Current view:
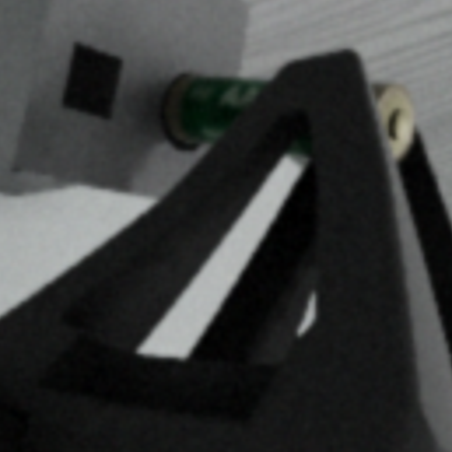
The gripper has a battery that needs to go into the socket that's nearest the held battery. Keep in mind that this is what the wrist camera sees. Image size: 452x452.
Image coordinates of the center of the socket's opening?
(189, 111)

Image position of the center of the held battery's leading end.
(187, 108)

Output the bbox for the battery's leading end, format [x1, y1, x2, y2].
[162, 74, 211, 141]

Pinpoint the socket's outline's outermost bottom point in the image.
(186, 151)

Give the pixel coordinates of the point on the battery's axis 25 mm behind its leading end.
(283, 117)

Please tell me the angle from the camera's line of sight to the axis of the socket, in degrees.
47 deg

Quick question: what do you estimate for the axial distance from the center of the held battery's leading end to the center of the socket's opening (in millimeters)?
5 mm

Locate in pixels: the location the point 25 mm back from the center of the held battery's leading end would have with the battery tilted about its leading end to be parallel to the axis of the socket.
(286, 114)

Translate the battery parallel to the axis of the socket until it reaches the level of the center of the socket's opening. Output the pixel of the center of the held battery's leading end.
(171, 107)

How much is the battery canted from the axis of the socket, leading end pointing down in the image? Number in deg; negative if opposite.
-1

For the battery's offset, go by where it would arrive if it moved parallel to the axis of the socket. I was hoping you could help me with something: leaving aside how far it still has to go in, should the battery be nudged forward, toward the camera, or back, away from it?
back

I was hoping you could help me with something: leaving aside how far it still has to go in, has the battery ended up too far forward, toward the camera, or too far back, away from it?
forward

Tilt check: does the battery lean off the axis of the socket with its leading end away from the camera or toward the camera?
Away

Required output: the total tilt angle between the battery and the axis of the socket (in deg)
2 deg
